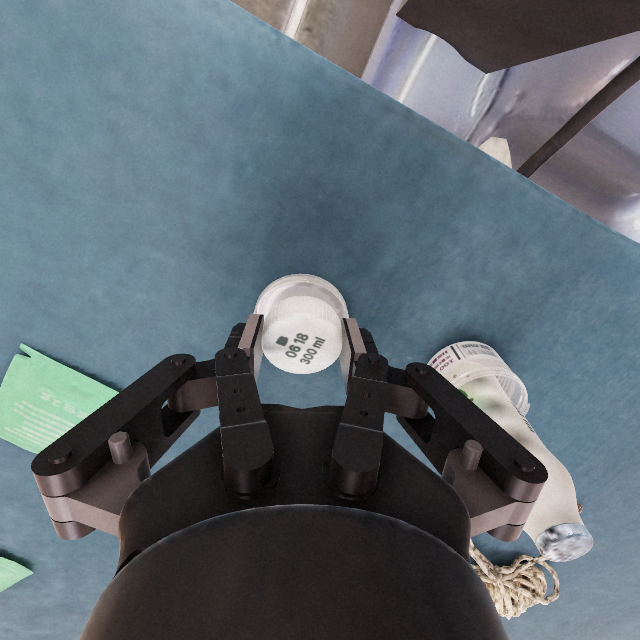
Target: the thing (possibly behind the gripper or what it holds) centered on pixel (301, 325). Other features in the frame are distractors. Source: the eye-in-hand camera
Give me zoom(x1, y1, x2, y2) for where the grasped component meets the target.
zoom(140, 180, 400, 440)
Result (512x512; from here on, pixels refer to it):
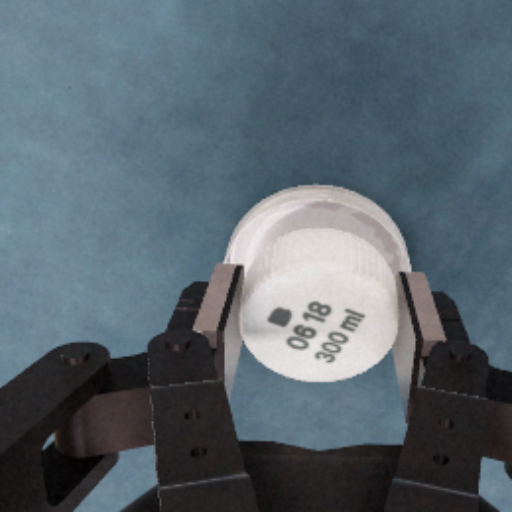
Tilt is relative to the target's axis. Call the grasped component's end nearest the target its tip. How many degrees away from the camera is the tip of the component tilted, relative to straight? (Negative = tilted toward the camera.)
-9°
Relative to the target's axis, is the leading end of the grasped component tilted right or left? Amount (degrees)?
Right, 1°
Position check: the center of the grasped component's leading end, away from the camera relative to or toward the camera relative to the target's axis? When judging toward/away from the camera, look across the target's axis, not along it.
Toward
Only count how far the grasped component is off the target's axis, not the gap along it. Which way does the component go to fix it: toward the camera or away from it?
Away from the camera, 15 mm.
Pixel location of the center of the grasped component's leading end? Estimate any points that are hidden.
(320, 286)
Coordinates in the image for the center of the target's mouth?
(317, 286)
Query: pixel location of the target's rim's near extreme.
(318, 200)
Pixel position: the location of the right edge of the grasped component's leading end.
(392, 287)
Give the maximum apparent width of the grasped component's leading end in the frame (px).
144 px
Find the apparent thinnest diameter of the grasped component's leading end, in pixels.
112 px
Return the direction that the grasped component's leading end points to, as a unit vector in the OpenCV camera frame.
[-0.02, -0.62, 0.79]
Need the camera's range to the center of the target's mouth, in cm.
21.8 cm
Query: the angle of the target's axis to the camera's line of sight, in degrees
30°
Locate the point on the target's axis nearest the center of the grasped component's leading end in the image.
(316, 333)
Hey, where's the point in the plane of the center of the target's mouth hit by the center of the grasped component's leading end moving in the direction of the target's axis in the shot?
(320, 242)
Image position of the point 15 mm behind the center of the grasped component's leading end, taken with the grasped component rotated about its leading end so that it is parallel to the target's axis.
(319, 315)
